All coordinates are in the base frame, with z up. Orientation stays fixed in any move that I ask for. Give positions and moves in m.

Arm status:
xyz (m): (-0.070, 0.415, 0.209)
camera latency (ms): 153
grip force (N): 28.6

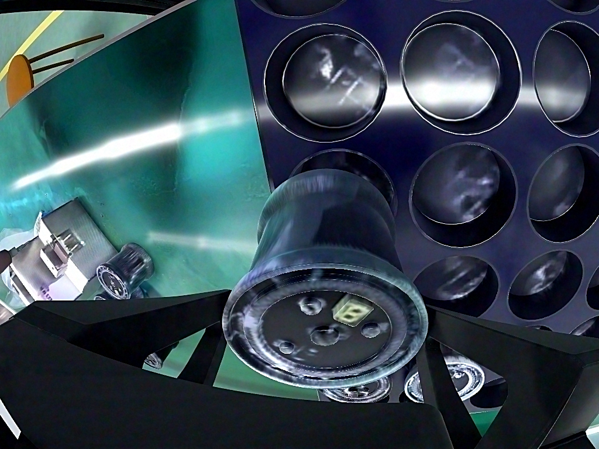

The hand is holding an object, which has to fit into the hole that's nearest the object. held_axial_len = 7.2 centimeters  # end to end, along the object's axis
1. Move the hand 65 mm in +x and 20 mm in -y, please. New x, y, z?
(-0.005, 0.395, 0.209)
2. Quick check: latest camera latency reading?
153 ms
